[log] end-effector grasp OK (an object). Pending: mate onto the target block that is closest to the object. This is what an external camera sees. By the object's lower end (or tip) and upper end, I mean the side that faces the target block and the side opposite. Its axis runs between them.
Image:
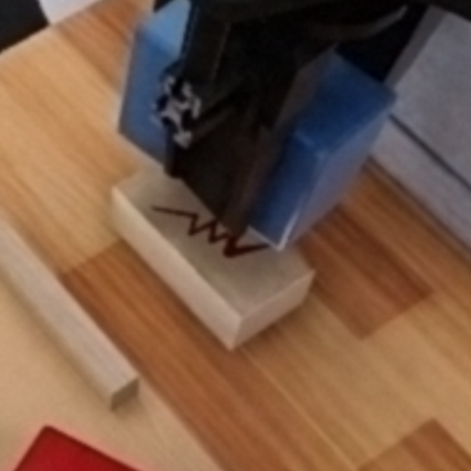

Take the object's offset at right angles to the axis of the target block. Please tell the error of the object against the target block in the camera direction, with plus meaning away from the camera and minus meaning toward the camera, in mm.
+3 mm

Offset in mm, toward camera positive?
-3 mm

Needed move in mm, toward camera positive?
3 mm

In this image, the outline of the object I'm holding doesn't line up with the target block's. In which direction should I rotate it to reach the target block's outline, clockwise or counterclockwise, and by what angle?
Clockwise, 9°.

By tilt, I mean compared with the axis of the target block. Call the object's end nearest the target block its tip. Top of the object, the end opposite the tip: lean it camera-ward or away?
Camera-ward

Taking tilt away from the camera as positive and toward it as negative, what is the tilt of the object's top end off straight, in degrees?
+5°

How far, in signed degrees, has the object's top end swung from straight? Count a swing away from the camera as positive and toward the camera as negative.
+5°

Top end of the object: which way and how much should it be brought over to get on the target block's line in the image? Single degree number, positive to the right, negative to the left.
-3°

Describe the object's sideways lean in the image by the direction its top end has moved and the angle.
Right, 3°

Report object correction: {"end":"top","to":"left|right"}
{"end":"top","to":"left"}
